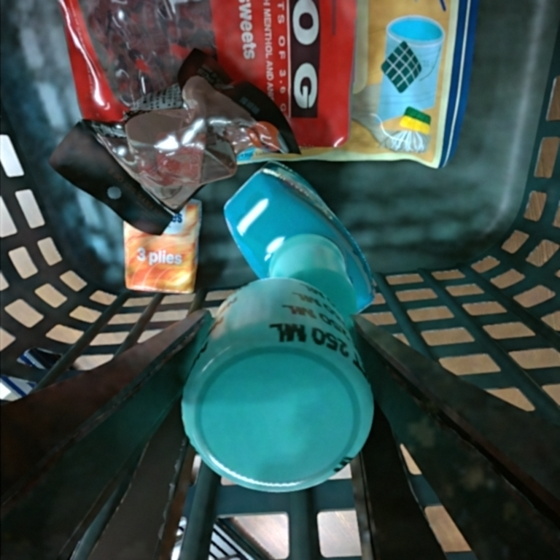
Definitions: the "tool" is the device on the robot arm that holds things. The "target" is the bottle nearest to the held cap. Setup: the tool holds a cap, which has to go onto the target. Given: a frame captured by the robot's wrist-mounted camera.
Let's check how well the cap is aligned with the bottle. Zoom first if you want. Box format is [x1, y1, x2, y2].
[120, 180, 400, 460]
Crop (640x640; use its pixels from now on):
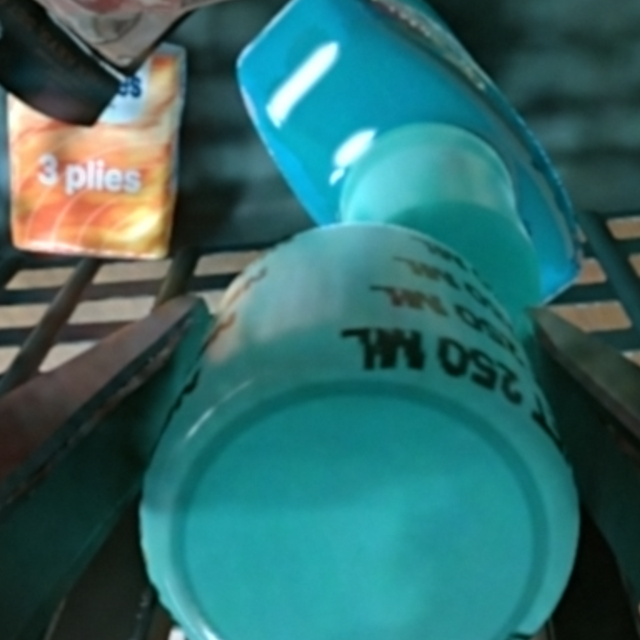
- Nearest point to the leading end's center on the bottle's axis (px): (454, 347)
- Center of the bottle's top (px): (444, 297)
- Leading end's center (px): (361, 366)
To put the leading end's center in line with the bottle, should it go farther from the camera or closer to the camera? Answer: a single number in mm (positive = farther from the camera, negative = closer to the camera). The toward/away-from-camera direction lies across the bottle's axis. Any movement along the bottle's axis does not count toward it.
-1.6
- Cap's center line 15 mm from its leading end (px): (360, 443)
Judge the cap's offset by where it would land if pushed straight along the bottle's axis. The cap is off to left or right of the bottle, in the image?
Left
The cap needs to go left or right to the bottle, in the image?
Right
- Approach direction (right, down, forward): [0.01, -0.40, 0.91]
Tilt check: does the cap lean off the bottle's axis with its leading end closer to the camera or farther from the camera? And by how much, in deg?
9° farther
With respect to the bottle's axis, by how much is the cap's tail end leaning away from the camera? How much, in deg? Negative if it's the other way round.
-9
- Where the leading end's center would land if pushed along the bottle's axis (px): (362, 315)
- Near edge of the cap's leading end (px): (345, 220)
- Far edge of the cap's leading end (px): (375, 497)
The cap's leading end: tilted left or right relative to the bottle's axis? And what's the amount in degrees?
1° left
